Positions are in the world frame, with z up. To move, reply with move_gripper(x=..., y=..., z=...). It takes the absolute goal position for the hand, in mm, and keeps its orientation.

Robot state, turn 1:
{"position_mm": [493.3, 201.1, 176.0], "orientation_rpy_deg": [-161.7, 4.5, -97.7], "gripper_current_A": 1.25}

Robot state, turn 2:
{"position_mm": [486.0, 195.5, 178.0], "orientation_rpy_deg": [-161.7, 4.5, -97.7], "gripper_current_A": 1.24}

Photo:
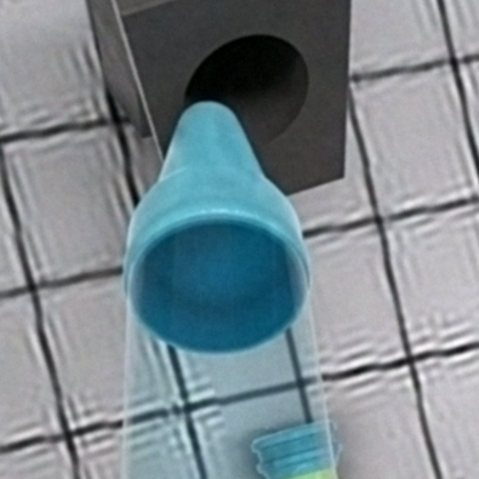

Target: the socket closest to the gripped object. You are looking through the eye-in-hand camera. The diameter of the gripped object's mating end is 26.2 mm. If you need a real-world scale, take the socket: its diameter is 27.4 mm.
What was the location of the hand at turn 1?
[493.3, 201.1, 176.0]
